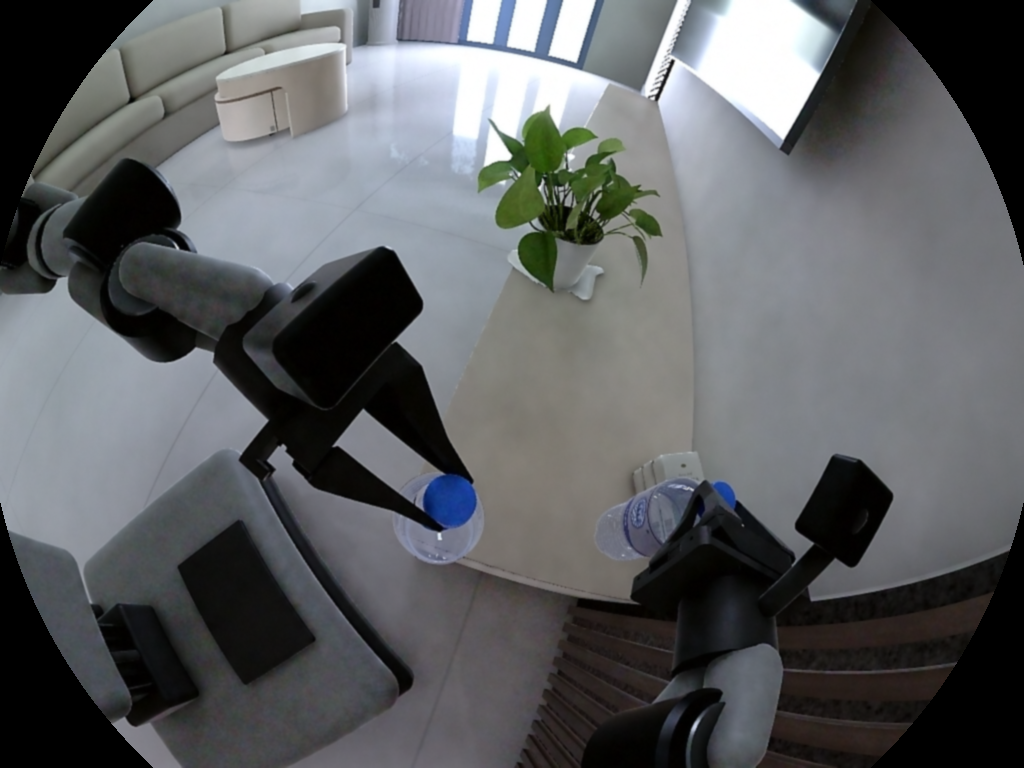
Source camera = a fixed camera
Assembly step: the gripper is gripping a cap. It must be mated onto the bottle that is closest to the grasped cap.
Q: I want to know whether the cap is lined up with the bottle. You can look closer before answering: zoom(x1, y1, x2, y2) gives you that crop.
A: zoom(390, 450, 490, 550)
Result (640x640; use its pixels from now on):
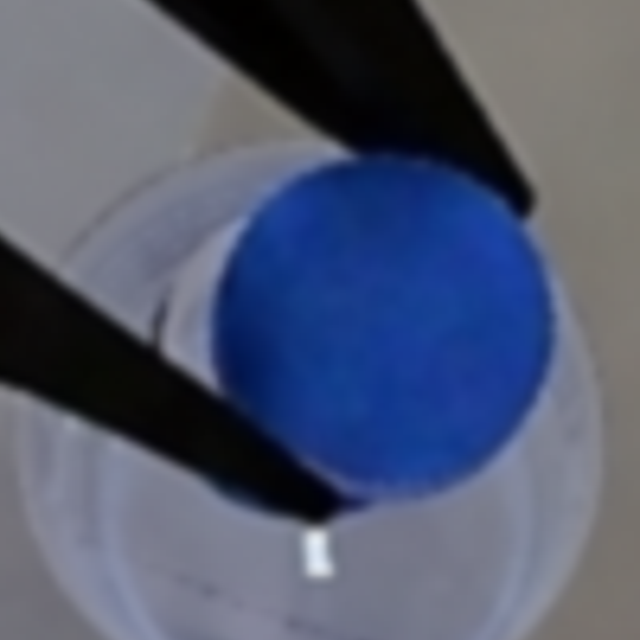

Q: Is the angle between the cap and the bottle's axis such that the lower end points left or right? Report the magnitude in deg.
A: Left, 3°

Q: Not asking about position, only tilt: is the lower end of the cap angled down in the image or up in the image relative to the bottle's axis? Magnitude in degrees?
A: Up, 2°

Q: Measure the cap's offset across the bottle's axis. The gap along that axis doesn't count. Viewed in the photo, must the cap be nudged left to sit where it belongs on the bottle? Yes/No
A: Yes

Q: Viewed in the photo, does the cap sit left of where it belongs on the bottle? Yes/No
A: No

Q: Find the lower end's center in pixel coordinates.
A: x=377, y=337

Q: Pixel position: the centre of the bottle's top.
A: x=302, y=343

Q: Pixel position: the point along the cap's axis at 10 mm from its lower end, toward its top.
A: x=386, y=320

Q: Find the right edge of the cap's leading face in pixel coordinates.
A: x=543, y=349

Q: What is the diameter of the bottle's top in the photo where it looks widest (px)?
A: 284 px

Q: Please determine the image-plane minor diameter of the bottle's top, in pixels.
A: 270 px

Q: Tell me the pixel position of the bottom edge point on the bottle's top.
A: x=294, y=482

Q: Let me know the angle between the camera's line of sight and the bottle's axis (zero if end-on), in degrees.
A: 10°

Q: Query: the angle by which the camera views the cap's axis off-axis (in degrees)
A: 10°

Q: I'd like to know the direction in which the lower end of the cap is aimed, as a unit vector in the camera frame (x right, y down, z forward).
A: [-0.24, 0.46, 0.86]

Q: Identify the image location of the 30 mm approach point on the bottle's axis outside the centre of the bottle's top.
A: x=296, y=274

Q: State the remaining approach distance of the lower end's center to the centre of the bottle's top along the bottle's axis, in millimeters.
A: Hard to tell when looking along the axis: probably 0 to 23 mm. A look from the side would help.

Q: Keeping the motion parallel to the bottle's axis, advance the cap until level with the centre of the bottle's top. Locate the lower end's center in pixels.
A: x=376, y=350

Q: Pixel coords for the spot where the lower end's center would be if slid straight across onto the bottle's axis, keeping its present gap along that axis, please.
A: x=301, y=330
